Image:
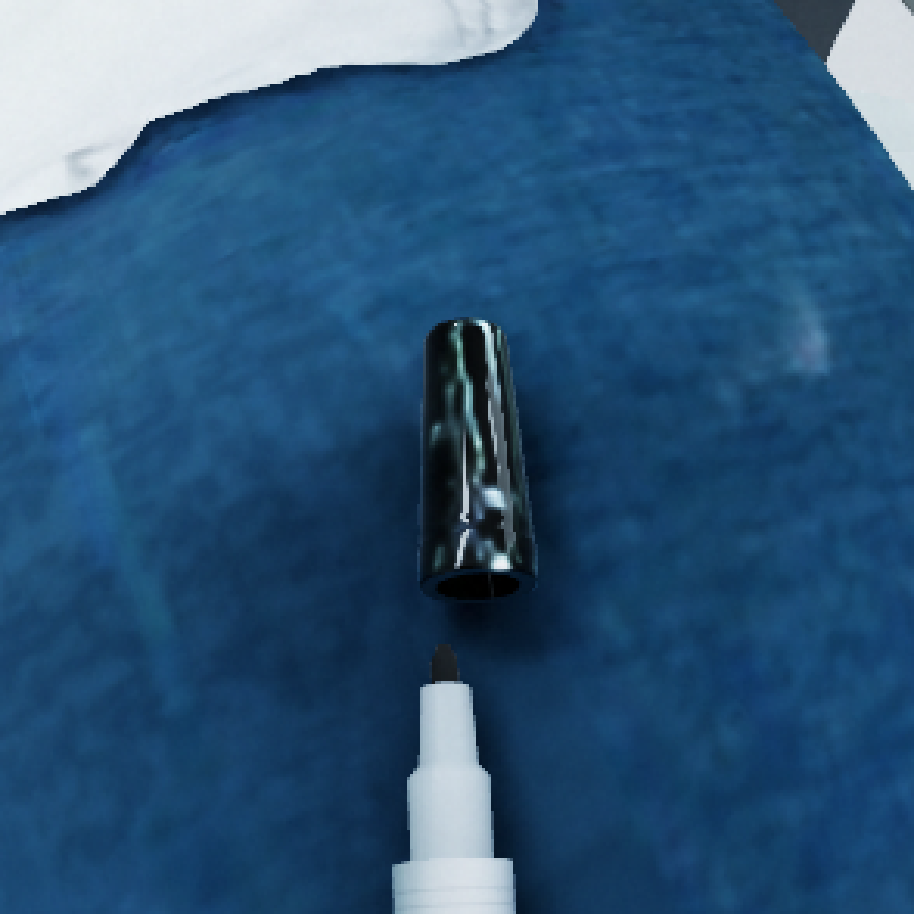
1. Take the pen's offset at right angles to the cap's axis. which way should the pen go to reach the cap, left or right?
right
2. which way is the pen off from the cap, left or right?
left
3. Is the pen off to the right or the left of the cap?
It's off to the left.
